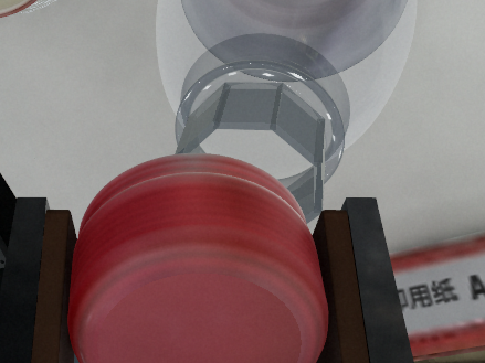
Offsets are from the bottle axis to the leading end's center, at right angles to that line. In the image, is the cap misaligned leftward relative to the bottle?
Yes
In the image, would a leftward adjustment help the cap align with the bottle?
No
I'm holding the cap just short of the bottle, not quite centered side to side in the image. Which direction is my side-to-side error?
Leftward.
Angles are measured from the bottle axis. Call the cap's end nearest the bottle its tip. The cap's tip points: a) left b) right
a
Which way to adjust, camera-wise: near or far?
Far.
